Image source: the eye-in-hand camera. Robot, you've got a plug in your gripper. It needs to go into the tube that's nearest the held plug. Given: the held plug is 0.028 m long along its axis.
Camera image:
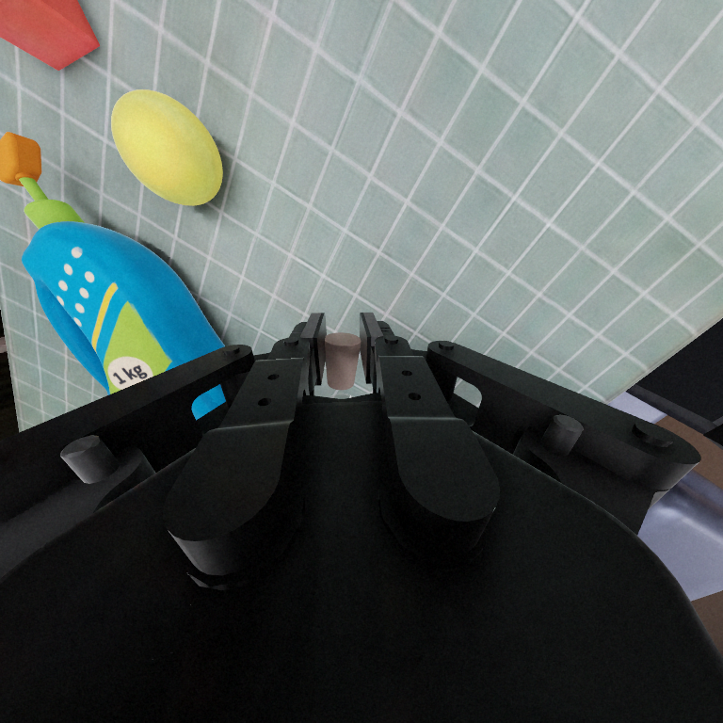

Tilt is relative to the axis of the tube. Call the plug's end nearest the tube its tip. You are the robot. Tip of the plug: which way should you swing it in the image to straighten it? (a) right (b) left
b

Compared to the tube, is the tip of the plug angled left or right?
Right.

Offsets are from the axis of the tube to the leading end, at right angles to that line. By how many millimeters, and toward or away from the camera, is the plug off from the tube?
5.4 mm toward the camera.

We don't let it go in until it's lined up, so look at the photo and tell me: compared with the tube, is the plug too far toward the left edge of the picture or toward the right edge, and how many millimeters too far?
Toward the left edge, 3.4 mm

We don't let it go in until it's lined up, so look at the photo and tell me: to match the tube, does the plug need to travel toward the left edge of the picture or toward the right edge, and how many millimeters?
Toward the right edge, 3.4 mm
